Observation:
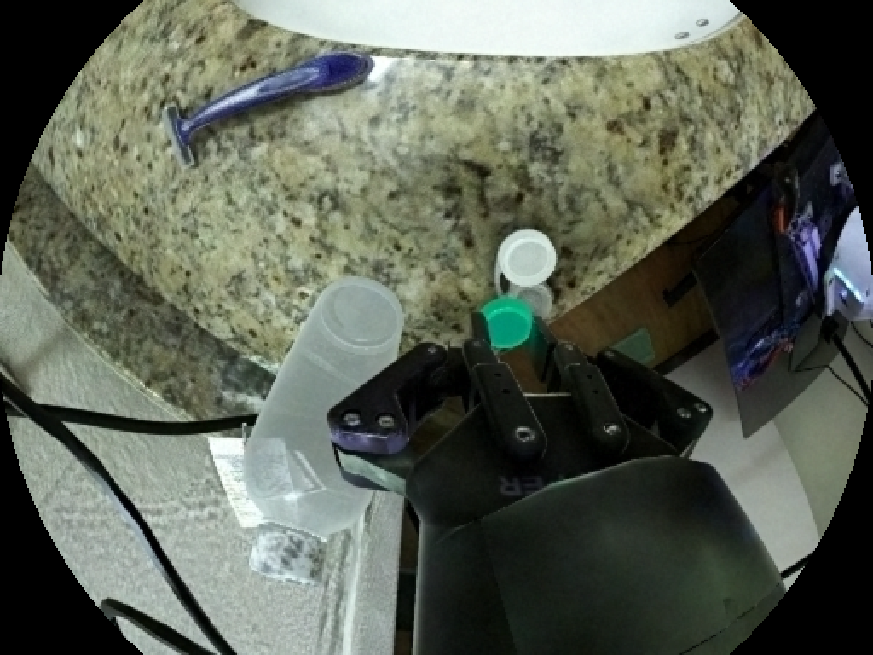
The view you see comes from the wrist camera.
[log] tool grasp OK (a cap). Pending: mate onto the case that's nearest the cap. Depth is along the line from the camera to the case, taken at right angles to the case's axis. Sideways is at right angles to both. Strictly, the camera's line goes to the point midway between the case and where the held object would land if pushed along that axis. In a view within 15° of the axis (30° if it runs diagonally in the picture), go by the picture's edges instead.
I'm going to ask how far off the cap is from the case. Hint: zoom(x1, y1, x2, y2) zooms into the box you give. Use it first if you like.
zoom(390, 190, 570, 370)
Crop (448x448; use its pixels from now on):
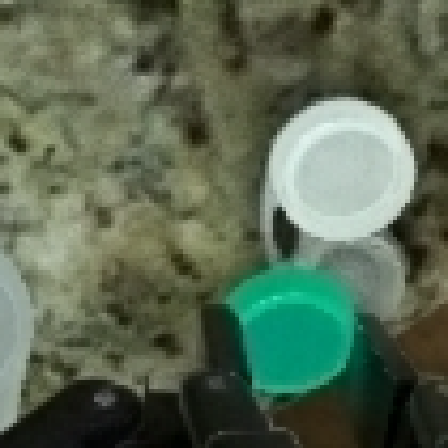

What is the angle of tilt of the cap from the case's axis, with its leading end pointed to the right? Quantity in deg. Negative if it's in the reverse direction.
1

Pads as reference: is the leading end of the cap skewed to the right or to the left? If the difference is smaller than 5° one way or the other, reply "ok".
ok
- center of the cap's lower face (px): (286, 322)
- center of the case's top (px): (350, 292)
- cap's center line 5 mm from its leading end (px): (288, 336)
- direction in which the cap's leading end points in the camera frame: [0.04, -0.66, 0.75]
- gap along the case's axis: 9 mm
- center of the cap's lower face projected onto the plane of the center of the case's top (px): (280, 297)
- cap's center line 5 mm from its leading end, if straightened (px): (289, 336)
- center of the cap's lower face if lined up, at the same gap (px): (359, 316)
